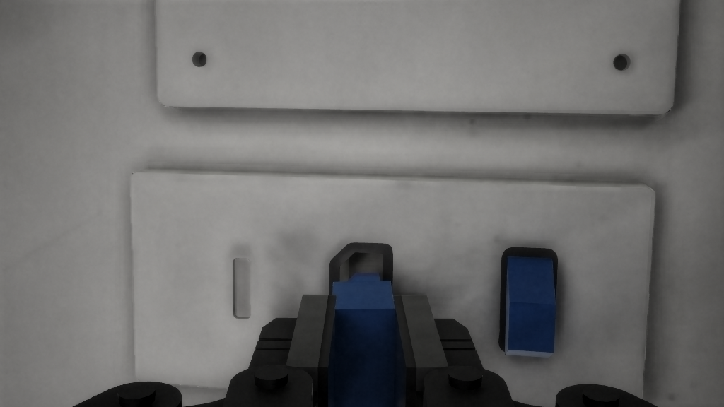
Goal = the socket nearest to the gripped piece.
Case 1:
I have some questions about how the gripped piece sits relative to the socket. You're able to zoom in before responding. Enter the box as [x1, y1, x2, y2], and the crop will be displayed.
[200, 180, 420, 400]
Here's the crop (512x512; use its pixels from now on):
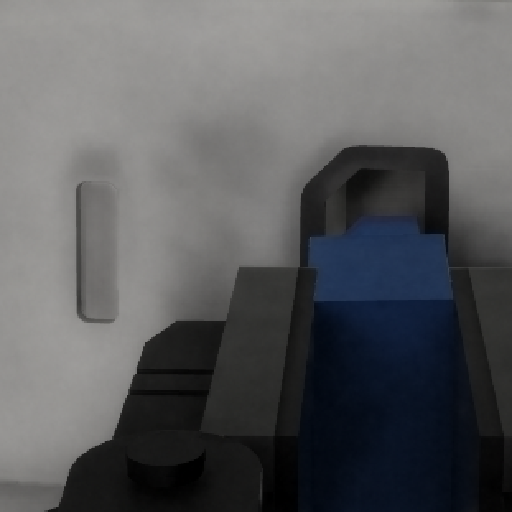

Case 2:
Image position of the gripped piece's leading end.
(377, 304)

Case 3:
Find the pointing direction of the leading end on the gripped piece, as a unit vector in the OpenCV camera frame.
[-0.01, -0.22, 0.98]

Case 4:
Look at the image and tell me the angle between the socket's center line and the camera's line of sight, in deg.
17

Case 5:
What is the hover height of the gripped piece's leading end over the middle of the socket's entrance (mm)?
1.5

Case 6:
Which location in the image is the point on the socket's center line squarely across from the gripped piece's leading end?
(370, 267)

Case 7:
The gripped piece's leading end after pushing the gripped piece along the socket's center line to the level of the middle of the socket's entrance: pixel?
(379, 300)

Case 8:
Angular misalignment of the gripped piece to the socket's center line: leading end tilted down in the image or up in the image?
up

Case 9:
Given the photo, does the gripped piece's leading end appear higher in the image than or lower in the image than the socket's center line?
lower

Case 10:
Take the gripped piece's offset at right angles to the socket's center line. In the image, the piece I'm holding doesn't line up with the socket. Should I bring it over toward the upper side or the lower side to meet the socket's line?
upper

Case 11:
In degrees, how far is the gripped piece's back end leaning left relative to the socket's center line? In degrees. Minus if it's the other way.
-10

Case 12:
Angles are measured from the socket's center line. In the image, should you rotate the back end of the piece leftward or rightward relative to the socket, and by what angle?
Leftward, 10°
